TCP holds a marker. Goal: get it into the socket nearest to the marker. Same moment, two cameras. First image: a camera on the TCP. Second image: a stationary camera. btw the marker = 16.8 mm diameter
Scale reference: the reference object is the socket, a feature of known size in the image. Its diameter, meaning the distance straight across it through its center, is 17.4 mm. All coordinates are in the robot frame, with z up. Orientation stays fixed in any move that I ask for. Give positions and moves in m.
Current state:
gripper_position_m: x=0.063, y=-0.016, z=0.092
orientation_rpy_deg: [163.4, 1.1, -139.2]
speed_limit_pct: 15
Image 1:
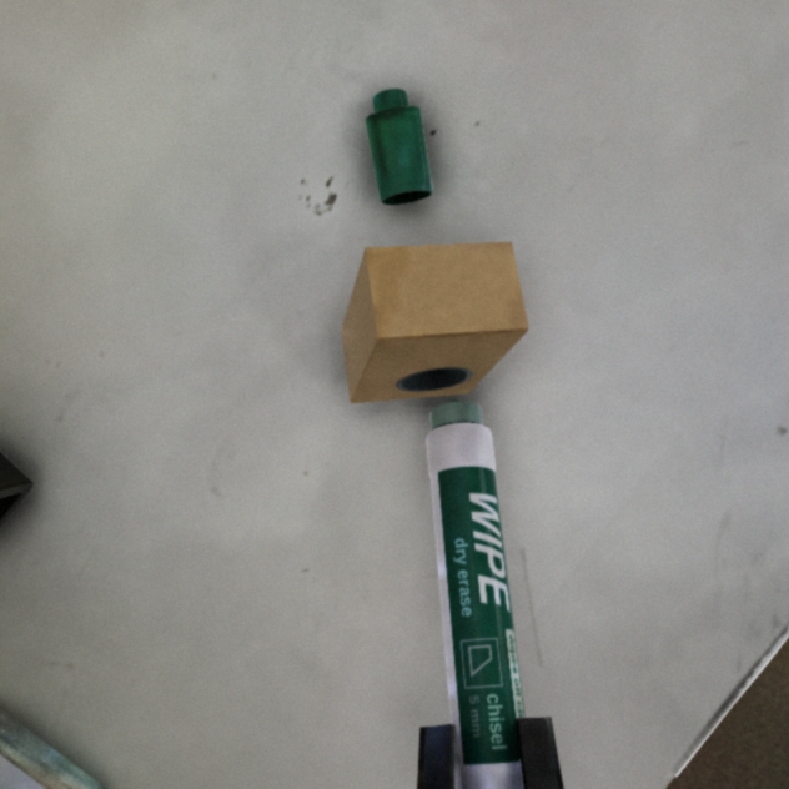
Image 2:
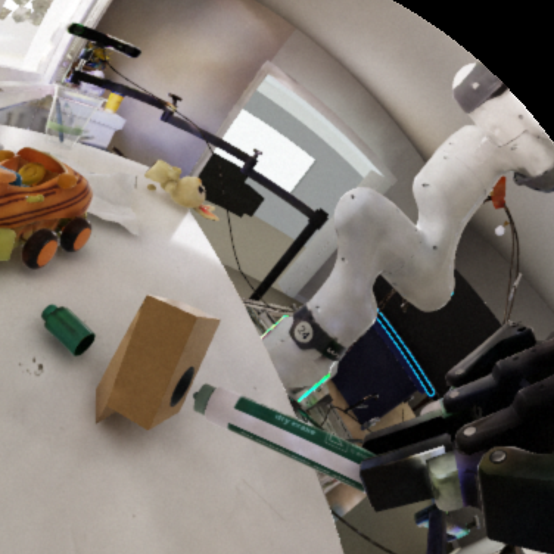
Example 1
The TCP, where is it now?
x=0.063, y=-0.016, z=0.092
